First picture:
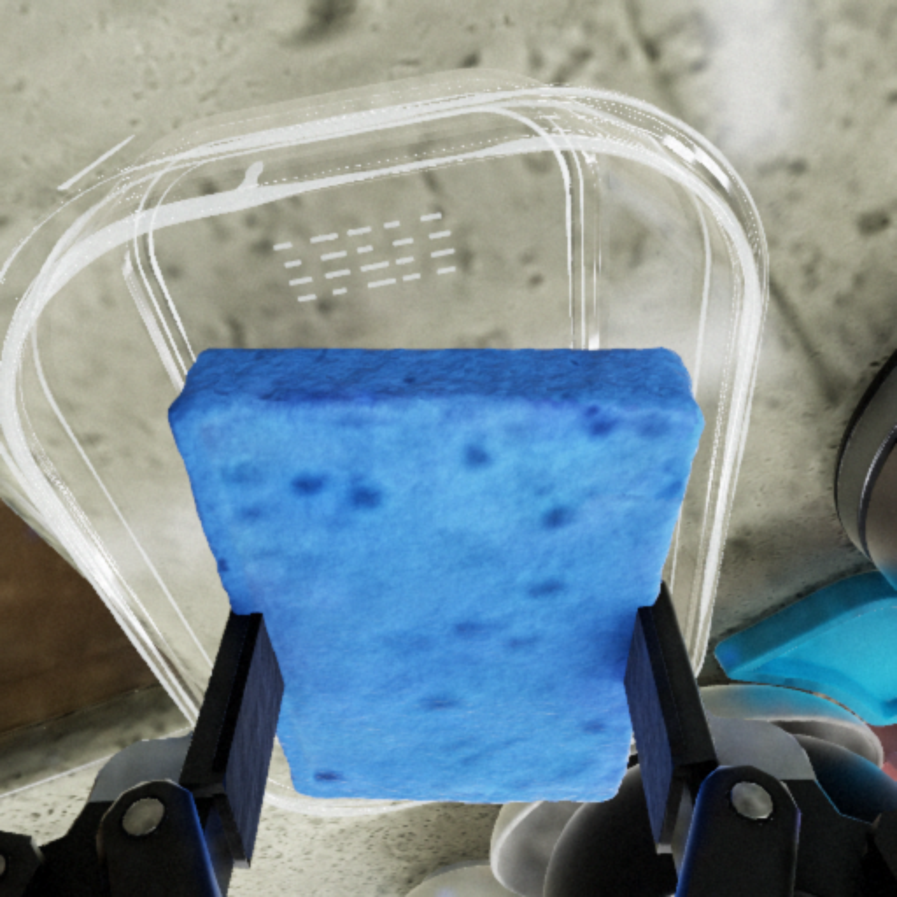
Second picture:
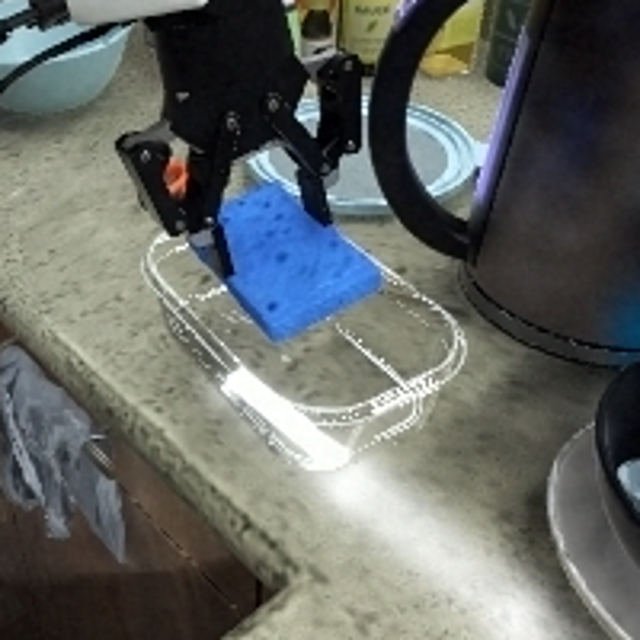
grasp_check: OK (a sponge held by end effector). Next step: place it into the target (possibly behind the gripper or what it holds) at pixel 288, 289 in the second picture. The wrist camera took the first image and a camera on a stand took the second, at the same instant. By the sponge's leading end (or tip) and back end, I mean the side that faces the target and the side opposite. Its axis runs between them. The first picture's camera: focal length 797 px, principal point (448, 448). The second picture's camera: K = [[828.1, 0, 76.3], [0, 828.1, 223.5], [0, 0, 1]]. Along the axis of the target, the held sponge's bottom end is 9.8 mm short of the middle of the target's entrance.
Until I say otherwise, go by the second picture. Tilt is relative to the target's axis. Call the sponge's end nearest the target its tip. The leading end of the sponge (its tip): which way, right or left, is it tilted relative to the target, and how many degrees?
Right, 11°

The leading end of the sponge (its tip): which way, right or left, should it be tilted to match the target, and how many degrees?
Left, 11°

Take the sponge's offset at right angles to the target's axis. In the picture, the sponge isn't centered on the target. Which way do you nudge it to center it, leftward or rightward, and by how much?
Rightward, 7.6 mm

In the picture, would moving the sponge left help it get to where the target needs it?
No

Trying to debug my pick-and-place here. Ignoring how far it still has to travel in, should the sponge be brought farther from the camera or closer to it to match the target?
Closer

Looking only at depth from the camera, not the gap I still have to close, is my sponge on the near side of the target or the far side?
It's on the far side.

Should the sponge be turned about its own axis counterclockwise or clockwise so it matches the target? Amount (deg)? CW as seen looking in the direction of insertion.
5° counterclockwise

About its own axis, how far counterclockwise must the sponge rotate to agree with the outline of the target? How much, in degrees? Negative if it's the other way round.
5

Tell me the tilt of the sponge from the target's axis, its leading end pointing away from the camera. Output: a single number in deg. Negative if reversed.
6

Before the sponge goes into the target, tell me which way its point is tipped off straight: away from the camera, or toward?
Away

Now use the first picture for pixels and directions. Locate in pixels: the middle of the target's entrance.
(441, 598)

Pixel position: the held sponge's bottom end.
(449, 591)

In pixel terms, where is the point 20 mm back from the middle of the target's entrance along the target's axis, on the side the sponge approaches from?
(458, 681)

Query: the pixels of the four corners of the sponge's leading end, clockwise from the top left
(187, 342), (694, 337), (611, 745), (307, 740)

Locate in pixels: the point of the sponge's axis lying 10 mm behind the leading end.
(448, 636)

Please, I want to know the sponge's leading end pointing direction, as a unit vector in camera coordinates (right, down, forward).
[0.03, -0.66, 0.75]

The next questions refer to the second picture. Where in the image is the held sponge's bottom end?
(276, 263)

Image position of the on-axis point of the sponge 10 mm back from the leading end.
(274, 250)

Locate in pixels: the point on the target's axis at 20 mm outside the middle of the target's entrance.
(289, 263)

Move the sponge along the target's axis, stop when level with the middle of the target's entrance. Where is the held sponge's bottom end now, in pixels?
(276, 275)

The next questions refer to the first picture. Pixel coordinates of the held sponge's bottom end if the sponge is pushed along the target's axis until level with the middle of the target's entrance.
(441, 552)

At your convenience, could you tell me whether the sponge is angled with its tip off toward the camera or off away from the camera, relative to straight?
Away

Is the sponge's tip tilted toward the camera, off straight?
No.
